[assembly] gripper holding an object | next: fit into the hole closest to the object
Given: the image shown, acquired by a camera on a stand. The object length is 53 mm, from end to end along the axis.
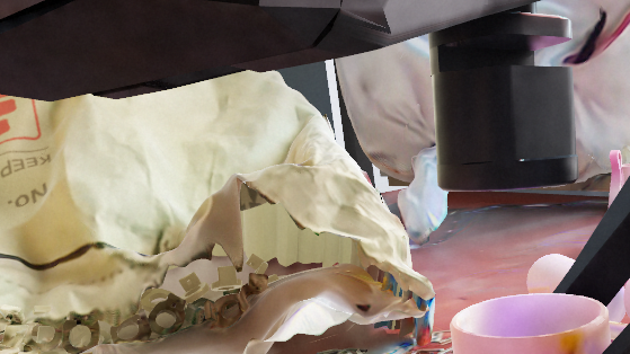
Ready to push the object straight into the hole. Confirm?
Not yet. Tilt the object's upper end 3 degrees left and 4 degrees towards the camera, pivoting on its leading end. Move the object 1.3 mm right and 1.8 mm towards the camera. Then guide it straight in.
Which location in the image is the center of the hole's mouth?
(527, 313)
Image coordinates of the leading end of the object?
(507, 186)
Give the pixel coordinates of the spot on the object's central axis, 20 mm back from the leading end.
(502, 83)
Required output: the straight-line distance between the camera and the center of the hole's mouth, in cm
15.2 cm
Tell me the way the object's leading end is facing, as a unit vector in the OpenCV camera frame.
[0.07, 0.99, 0.10]
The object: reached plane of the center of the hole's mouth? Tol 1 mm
no
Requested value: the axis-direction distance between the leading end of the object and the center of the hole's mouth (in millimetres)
25.7
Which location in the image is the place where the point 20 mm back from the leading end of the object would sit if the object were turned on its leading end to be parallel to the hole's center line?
(496, 83)
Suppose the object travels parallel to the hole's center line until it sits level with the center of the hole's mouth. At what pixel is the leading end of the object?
(520, 311)
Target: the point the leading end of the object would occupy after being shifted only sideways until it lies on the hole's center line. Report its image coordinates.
(514, 186)
